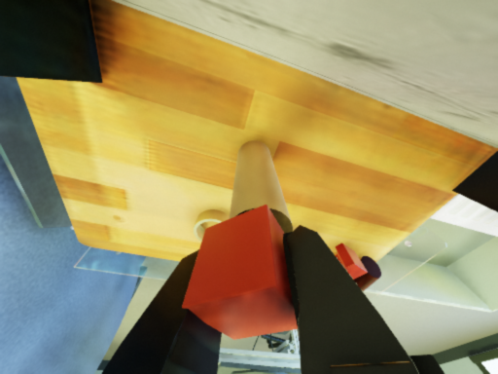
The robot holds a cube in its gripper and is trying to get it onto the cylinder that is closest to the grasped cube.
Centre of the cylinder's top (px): [260, 232]
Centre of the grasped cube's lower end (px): [251, 237]
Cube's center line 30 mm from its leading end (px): [250, 317]
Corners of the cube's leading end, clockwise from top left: [205, 227], [266, 203], [293, 246], [239, 263]
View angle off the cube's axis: 50°
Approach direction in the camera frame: [-0.01, -0.54, 0.84]
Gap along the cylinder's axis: 0.5 mm
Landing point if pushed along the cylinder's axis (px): [250, 236]
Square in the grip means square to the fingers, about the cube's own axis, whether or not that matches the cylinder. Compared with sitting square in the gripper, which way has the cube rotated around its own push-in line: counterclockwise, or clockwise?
It has rotated counterclockwise, by 10 degrees.
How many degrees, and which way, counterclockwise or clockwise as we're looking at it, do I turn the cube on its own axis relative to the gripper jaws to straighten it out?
10 degrees clockwise
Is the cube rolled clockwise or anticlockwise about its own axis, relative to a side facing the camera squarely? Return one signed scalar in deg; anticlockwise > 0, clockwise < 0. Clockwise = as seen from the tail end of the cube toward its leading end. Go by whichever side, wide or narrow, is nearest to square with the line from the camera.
28
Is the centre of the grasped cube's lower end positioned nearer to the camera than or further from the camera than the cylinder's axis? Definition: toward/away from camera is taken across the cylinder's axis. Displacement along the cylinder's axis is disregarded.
Further
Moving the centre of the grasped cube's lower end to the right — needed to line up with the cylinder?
Yes
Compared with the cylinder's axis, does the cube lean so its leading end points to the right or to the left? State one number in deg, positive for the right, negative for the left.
1
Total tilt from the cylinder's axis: 1°
